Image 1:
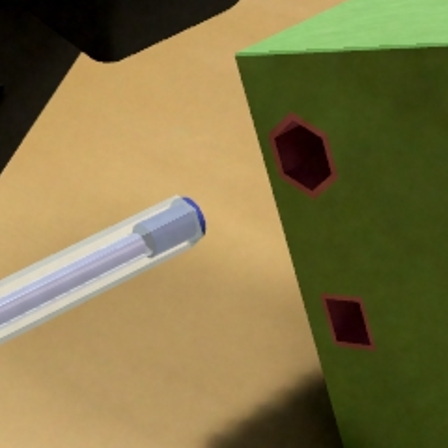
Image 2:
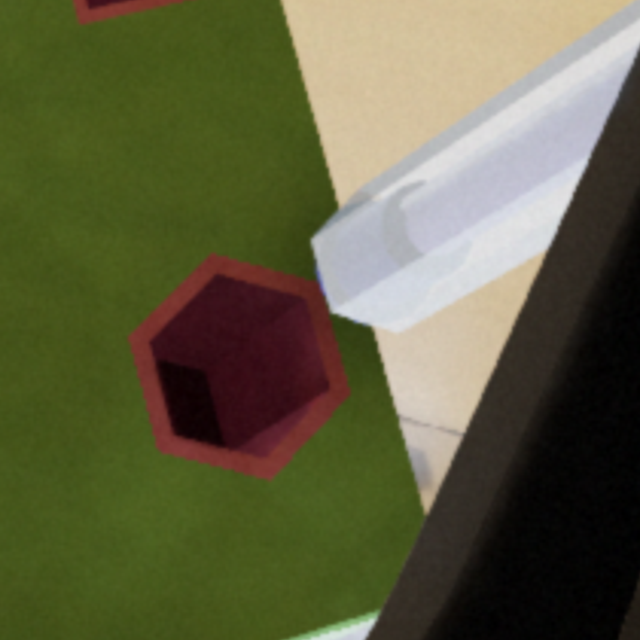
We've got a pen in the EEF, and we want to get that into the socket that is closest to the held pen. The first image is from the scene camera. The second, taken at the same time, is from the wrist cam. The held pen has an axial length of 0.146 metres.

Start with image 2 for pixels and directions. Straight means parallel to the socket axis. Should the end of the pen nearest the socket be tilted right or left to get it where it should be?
right

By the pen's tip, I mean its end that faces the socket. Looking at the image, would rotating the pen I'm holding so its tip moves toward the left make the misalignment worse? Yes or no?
Yes

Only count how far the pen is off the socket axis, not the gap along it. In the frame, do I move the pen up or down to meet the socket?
down

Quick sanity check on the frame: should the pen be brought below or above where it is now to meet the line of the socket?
Below

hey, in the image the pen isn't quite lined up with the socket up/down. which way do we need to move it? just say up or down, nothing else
down

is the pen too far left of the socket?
no

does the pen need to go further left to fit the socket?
yes

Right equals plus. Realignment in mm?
-1.9 mm
